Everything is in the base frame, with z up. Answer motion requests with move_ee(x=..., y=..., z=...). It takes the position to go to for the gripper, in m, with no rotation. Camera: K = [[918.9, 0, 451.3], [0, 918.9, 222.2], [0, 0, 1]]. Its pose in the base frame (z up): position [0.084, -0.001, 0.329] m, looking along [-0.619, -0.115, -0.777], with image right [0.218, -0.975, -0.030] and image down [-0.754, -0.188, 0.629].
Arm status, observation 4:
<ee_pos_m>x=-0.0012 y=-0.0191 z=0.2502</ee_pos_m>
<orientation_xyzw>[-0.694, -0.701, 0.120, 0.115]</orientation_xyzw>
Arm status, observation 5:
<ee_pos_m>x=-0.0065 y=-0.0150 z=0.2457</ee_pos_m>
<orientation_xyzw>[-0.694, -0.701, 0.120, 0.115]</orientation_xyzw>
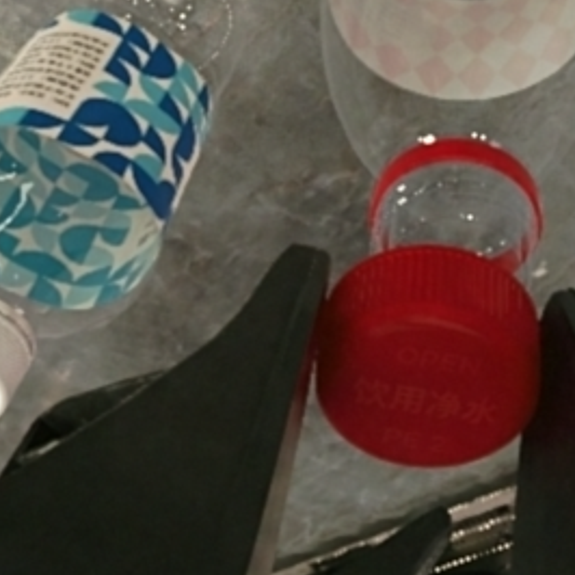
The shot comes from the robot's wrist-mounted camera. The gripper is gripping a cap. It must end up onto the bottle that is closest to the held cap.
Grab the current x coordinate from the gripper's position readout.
-0.0065

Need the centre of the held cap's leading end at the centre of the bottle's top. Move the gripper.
move_ee(x=-0.0135, y=-0.0192, z=0.2265)

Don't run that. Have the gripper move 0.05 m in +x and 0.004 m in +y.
move_ee(x=0.0435, y=-0.0110, z=0.2457)

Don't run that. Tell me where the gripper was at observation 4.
x=-0.0012 y=-0.0191 z=0.2502

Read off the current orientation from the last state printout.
[-0.694, -0.701, 0.120, 0.115]
